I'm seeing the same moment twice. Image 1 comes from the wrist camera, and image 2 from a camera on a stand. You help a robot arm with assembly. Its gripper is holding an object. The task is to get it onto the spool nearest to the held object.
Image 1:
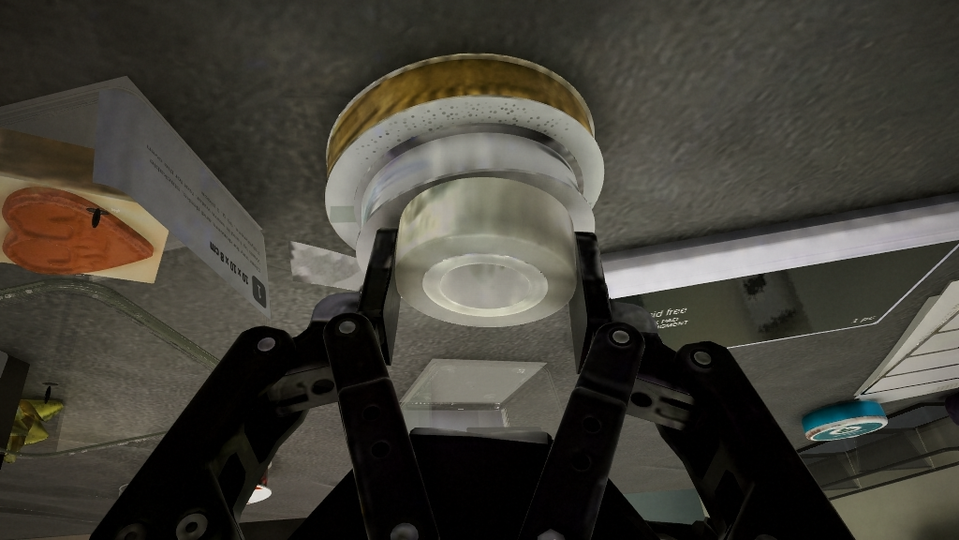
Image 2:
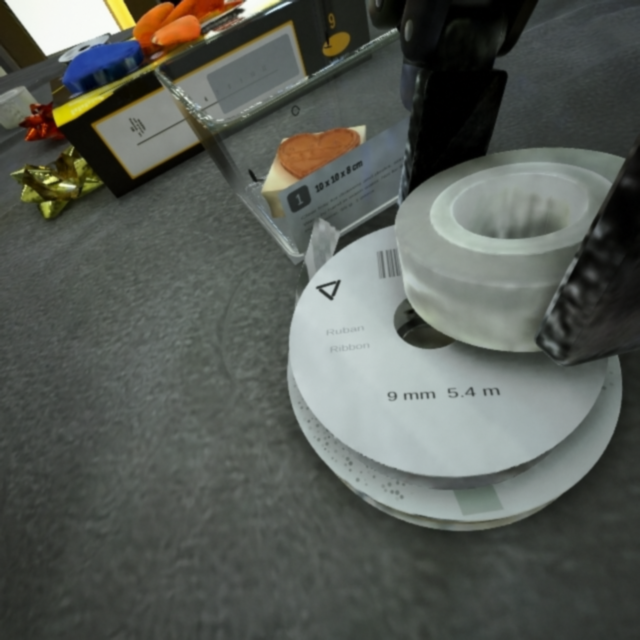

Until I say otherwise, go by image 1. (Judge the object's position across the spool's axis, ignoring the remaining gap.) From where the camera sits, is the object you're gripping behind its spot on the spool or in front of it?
In front
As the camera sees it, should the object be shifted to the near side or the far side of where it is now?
the far side
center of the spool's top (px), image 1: x=477, y=249
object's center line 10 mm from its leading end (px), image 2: x=508, y=237
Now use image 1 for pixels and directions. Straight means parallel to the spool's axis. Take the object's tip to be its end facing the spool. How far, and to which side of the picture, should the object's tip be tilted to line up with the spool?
9° to the left
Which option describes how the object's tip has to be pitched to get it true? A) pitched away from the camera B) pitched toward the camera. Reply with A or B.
B
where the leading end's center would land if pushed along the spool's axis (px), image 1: x=479, y=212
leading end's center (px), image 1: x=483, y=232
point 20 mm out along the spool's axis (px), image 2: x=427, y=270
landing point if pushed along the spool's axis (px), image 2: x=501, y=287
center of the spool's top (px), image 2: x=428, y=318
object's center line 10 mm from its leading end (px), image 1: x=482, y=259
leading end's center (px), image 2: x=505, y=268
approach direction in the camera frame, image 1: [-0.13, -0.86, 0.50]
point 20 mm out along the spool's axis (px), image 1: x=484, y=300
